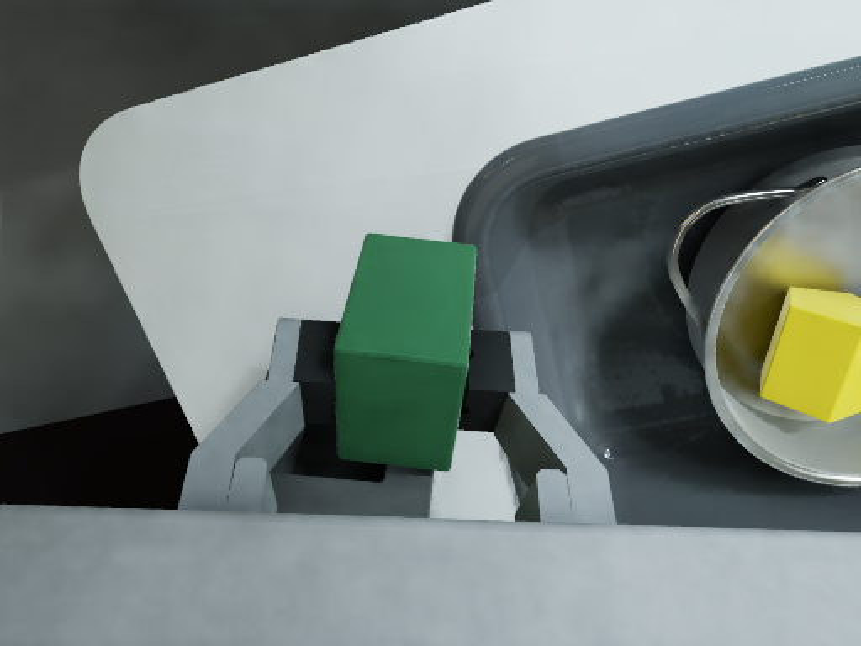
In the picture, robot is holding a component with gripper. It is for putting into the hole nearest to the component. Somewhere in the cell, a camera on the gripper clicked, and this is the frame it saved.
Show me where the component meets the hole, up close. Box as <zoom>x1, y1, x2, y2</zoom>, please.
<zoom>140, 100, 600, 560</zoom>
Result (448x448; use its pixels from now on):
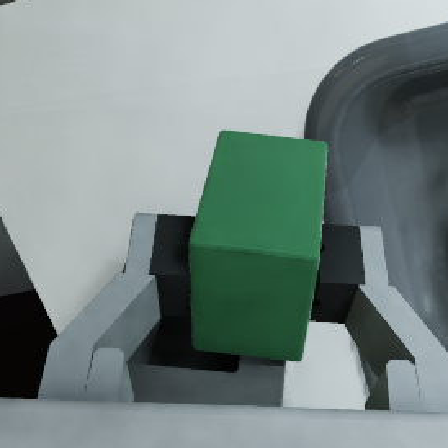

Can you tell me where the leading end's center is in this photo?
(256, 295)

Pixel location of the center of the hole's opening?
(195, 301)

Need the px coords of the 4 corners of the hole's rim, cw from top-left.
(160, 242), (257, 250), (237, 373), (121, 362)

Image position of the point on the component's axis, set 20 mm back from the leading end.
(260, 240)

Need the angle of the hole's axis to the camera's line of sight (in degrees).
39

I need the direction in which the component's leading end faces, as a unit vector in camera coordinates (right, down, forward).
[-0.07, 0.72, 0.69]

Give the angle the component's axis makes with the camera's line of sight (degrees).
39

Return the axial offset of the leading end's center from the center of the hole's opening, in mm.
4

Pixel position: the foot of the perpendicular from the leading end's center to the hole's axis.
(194, 293)

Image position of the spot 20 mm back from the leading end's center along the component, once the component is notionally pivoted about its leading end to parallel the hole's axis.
(256, 240)

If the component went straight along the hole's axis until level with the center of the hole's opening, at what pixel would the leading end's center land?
(256, 304)

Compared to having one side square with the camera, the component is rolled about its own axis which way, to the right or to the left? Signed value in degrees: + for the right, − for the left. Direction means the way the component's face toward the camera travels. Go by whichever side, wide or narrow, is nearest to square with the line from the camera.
-4

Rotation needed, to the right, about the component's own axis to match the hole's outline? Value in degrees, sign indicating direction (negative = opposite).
0

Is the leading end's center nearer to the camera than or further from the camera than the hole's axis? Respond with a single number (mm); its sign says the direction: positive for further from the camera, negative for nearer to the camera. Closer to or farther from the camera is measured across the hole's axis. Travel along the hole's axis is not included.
-2

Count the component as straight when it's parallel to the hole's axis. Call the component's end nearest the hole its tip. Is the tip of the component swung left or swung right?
It's swung left.

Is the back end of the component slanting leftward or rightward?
It slants rightward.

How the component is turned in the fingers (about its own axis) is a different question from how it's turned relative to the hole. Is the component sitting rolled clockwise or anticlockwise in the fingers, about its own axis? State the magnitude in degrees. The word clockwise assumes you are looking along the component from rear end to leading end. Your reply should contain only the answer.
6° clockwise
